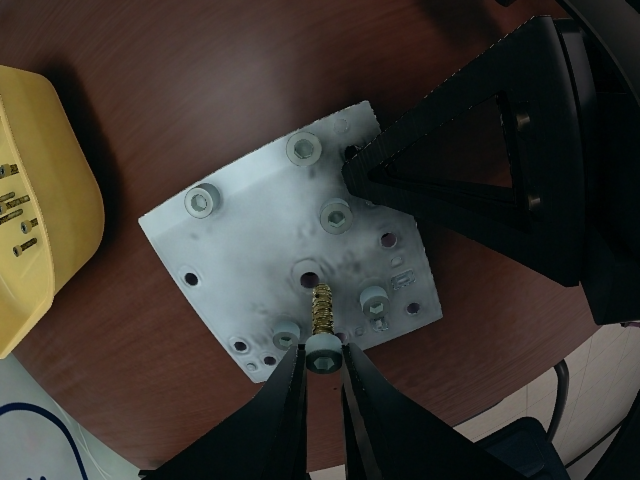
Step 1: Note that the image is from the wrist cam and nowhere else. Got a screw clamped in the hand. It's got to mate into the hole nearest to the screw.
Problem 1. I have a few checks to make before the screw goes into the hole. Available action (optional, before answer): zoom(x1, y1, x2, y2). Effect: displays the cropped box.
zoom(270, 260, 370, 360)
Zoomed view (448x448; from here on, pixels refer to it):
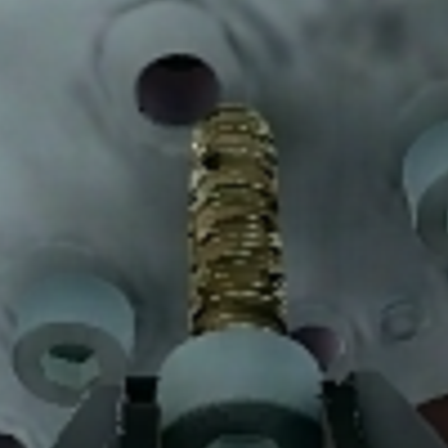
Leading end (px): (234, 128)
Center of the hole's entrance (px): (178, 92)
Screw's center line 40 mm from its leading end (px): (242, 426)
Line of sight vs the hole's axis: 29°
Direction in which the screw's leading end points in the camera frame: [-0.01, -0.40, 0.92]
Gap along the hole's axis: 1.6 mm
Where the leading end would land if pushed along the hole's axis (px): (233, 120)
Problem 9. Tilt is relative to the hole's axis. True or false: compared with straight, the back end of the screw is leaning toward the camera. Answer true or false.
false
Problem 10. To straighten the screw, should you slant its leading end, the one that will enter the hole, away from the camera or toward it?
away
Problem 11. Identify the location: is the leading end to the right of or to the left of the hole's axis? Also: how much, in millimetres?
Right, 5.4 mm
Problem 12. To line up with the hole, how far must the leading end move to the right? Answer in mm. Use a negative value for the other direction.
-5.4
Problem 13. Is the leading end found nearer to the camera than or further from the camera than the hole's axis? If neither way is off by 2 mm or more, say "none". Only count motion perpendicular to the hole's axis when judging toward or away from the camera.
Further
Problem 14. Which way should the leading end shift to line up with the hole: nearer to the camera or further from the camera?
Nearer
